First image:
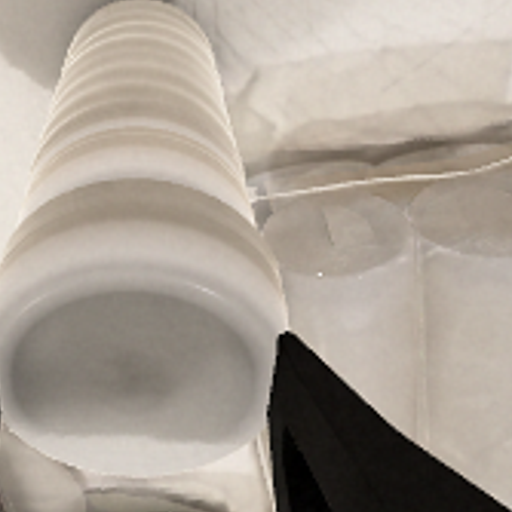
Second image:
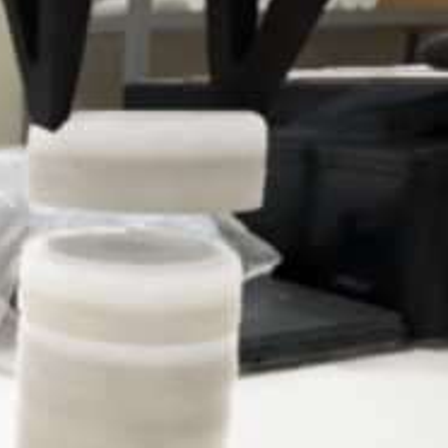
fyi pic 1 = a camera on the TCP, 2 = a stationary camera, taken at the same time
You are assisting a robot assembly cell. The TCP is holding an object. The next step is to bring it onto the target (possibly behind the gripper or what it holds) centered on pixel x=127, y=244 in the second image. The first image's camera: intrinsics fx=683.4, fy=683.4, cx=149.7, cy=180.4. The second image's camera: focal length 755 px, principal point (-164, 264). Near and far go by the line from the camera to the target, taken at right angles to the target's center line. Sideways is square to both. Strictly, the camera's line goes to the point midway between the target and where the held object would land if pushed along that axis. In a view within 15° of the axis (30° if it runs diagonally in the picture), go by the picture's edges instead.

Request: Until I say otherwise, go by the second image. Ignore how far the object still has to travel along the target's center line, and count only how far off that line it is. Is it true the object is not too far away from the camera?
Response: Yes

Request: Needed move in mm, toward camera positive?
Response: -4.4 mm

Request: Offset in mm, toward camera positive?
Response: 4.4 mm

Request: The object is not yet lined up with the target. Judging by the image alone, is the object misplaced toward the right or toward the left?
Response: Toward the right

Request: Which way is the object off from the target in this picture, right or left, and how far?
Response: Right, 1.5 mm

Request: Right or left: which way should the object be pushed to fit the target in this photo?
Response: It should be pushed to the left.

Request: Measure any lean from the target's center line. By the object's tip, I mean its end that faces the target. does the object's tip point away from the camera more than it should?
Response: no
